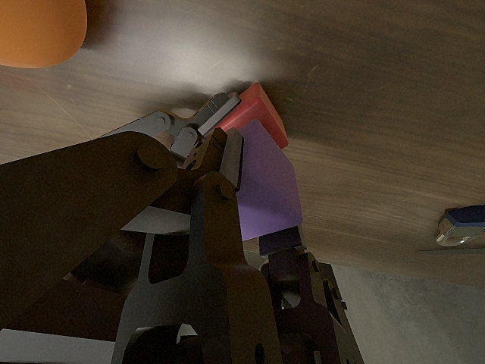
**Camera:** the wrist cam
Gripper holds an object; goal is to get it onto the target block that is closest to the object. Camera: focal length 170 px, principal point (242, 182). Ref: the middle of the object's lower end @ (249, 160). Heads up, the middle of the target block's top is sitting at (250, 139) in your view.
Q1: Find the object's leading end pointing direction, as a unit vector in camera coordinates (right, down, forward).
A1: [0.09, -0.71, 0.69]
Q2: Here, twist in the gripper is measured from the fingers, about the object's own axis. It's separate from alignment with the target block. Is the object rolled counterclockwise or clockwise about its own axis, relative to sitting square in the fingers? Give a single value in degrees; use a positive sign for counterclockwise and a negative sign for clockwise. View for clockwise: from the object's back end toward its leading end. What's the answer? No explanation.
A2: 1
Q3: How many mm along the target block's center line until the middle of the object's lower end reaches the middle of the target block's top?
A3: 21.5 mm
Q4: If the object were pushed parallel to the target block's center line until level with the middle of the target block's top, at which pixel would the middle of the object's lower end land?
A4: (249, 143)
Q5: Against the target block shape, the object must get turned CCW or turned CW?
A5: CW
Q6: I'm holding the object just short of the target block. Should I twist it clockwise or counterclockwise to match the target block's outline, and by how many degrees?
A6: Clockwise, 2 degrees.
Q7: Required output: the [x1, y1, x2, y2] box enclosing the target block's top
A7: [210, 97, 289, 170]
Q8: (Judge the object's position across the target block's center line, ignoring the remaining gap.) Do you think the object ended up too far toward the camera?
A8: No
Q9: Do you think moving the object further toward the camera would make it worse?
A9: No
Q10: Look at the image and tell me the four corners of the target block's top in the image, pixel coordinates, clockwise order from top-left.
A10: (210, 134), (258, 97), (289, 145), (245, 170)
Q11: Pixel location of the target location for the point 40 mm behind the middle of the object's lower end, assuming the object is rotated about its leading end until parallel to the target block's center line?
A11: (247, 211)
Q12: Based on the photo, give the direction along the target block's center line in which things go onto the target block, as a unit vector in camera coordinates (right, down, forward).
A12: [0.05, -0.67, 0.74]
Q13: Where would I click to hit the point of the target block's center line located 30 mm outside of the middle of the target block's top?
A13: (250, 165)
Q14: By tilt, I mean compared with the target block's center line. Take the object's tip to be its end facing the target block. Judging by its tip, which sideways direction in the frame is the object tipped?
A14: Right
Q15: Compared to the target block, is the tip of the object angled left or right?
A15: Right.
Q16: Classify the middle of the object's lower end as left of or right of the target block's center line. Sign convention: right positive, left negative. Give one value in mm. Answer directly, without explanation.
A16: -0.7
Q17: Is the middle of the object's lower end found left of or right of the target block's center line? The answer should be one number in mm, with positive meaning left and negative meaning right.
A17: 0.7
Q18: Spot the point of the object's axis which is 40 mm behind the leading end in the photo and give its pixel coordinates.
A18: (243, 214)
